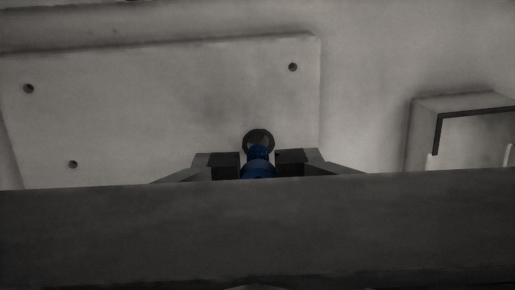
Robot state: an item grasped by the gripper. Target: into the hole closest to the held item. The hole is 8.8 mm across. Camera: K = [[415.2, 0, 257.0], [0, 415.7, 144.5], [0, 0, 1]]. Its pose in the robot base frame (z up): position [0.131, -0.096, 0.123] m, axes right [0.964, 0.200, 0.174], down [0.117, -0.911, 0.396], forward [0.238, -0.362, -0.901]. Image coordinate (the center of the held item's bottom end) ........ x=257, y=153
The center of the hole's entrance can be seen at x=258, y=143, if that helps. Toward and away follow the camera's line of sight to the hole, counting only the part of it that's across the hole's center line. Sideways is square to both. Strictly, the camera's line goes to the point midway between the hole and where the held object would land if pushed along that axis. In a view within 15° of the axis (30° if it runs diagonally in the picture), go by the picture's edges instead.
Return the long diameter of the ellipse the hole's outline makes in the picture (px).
23 px

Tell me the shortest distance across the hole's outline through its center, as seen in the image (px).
21 px

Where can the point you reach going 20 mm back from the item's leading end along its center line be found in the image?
x=257, y=175

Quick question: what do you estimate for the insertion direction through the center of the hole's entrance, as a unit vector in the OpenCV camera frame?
[-0.17, -0.40, 0.90]

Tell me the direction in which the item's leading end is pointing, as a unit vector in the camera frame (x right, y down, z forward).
[0.00, -0.34, 0.94]

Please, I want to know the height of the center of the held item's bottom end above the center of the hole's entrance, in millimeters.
3.6 mm

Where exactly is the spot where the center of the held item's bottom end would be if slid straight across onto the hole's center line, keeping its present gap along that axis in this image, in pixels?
x=260, y=147

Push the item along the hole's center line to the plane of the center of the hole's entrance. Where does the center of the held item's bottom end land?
x=256, y=149

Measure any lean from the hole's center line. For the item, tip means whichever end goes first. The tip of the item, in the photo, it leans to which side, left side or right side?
right

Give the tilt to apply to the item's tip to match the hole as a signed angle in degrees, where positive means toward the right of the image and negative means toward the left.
-8°

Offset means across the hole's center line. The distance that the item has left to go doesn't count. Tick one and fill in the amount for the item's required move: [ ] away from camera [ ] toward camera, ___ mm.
Toward camera, 1.9 mm

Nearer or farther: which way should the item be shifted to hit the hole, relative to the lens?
Nearer

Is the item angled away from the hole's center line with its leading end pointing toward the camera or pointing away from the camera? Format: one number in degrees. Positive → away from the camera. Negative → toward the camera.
7

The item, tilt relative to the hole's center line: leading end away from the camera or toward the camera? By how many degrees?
away, 7°

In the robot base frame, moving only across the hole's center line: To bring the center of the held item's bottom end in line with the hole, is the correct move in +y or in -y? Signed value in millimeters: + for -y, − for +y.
-2.6

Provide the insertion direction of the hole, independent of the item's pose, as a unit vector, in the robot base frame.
[0.00, 0.00, -1.00]

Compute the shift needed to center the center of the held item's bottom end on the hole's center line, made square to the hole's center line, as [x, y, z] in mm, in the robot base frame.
[0.4, 2.6, 0.0]

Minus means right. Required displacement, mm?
-1.7 mm
